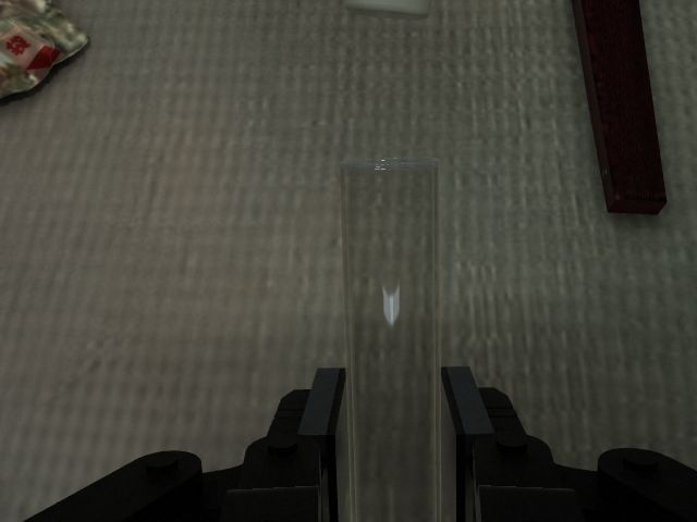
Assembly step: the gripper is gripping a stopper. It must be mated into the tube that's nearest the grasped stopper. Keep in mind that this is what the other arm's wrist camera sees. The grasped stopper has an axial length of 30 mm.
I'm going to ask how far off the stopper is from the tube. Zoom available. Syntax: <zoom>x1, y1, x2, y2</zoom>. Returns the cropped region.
<zoom>260, 0, 530, 270</zoom>
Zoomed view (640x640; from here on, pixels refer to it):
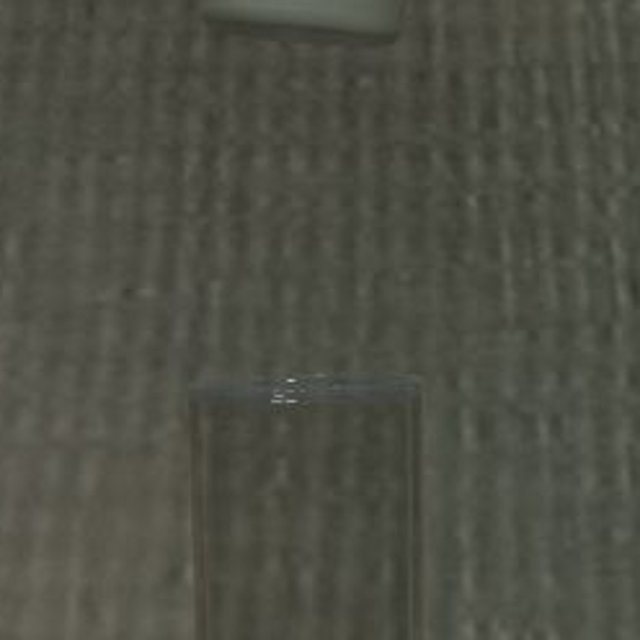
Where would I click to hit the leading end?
(299, 37)
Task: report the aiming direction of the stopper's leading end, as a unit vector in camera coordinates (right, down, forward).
[-0.10, 0.96, 0.25]
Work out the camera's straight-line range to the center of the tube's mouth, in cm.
14.3 cm
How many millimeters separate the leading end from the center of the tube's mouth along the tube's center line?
27.5 mm
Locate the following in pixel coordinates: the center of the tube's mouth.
(304, 380)
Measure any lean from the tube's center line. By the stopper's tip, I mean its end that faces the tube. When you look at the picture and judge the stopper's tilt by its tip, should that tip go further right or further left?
The tip should go further right.
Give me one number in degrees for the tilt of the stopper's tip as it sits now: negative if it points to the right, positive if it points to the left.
+7.4°
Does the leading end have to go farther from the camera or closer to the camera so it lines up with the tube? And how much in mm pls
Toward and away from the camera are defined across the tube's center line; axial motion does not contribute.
Unclear from this view: probably between 3.0 mm closer and 12.0 mm farther. I'd look again from closer, or from another side.
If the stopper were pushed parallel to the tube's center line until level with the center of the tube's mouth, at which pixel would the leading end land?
(305, 380)
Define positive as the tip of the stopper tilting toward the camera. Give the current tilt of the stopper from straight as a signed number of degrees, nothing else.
-2.7
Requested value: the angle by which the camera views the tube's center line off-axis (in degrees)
86.3
